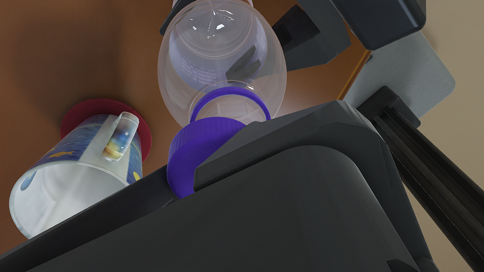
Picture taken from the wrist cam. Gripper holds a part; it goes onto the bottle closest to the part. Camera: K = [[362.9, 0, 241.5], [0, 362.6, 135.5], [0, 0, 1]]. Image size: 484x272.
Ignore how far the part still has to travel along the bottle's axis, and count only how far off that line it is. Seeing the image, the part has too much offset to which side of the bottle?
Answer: The left
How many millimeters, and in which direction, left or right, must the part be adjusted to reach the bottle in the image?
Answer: 6 mm, right
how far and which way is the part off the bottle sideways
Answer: 6 mm left
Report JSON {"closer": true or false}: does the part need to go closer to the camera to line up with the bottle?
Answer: {"closer": true}
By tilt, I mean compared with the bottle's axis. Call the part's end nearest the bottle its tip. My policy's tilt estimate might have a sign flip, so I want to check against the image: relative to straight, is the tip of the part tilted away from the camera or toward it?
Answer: The tip is tilted toward the camera.
